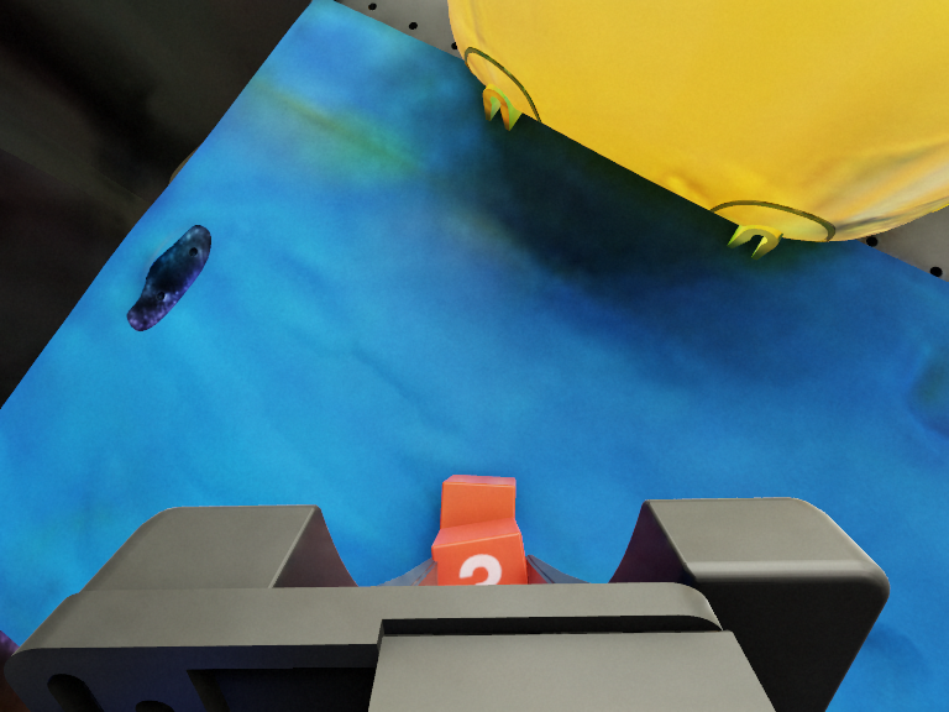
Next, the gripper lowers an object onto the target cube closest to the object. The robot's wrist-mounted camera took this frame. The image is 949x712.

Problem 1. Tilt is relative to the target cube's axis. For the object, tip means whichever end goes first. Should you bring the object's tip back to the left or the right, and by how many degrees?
The right, 4°

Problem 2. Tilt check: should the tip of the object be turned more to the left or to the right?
right

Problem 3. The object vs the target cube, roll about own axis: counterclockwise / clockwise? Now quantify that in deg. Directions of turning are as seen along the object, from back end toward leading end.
11 deg counterclockwise

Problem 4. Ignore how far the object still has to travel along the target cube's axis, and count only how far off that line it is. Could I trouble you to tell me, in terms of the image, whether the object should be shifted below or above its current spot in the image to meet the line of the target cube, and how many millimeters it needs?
Above, 14.3 mm

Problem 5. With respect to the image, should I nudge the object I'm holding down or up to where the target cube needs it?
up

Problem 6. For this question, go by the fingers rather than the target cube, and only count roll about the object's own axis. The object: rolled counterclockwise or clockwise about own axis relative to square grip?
Counterclockwise

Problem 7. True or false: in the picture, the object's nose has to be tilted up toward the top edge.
True

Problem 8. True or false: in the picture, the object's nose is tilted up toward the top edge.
False

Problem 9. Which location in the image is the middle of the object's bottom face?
(482,562)

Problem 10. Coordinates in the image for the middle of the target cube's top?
(476,522)

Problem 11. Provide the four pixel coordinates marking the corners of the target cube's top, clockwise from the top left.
(441,481), (516,485), (514,565), (437,560)

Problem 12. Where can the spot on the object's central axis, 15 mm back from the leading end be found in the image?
(482,574)

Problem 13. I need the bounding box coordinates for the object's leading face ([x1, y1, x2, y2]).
[439, 516, 527, 611]

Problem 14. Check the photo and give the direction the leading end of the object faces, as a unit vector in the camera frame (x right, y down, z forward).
[0.02, 0.20, 0.98]

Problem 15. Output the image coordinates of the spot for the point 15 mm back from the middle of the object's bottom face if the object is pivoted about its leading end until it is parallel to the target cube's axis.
(479,575)

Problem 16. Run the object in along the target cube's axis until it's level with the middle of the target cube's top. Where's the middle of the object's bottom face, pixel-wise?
(483,561)
